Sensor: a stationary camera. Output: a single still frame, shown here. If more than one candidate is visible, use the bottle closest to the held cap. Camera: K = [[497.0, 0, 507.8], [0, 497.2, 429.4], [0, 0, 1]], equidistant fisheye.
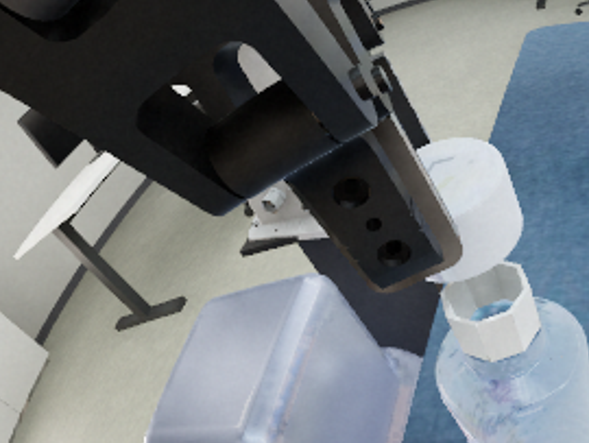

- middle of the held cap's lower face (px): (462, 236)
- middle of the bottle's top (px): (483, 290)
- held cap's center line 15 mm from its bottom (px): (443, 196)
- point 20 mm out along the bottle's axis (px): (463, 239)
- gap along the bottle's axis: 21 mm
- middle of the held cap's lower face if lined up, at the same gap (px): (461, 236)
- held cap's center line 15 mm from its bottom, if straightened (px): (444, 191)
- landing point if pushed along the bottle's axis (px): (484, 289)

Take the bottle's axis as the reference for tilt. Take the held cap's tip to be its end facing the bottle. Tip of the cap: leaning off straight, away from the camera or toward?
Away

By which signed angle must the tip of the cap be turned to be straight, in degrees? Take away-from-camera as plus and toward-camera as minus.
-5.9°

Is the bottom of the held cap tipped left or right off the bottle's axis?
right

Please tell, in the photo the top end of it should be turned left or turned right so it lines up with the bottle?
right
